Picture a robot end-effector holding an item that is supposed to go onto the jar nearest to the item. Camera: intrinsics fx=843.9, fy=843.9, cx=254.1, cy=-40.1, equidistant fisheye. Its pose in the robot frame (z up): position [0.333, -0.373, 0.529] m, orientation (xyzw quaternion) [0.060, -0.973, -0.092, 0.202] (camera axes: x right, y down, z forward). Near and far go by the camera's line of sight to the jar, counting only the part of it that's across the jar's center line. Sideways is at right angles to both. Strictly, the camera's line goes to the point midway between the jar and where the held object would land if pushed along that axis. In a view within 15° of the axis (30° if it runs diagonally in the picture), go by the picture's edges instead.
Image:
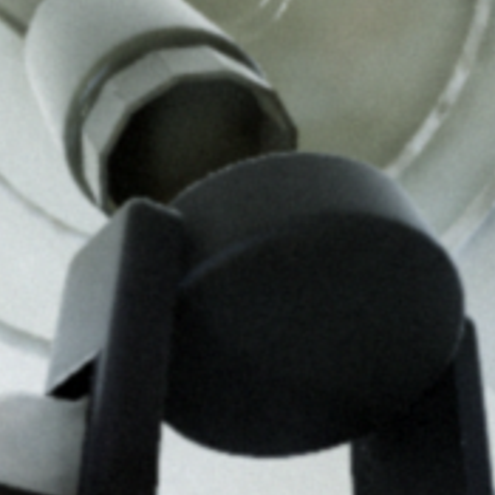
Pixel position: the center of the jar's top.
(201, 170)

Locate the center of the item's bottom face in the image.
(279, 276)

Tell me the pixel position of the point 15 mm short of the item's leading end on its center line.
(306, 347)

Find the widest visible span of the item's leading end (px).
303 px

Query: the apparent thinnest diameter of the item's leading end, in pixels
224 px

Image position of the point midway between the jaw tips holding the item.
(286, 276)

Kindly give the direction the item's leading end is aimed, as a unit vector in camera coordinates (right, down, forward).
[-0.20, -0.30, 0.93]

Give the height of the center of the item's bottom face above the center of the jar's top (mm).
33.0 mm

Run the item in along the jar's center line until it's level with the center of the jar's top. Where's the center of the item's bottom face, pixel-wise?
(201, 177)

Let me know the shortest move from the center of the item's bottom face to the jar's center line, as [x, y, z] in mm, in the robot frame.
[0.2, -1.3, 0.0]

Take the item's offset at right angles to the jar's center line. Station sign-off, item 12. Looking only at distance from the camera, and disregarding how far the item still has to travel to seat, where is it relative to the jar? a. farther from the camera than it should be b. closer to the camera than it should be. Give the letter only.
a

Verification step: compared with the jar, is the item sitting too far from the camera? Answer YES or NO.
YES

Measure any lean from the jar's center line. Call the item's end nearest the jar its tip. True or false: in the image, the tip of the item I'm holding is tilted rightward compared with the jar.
True

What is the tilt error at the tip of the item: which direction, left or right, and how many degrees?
Right, 12°

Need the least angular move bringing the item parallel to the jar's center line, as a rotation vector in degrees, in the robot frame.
[7, -10, 0]

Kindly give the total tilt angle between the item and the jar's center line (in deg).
12 degrees

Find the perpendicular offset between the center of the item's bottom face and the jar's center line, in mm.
1.4 mm
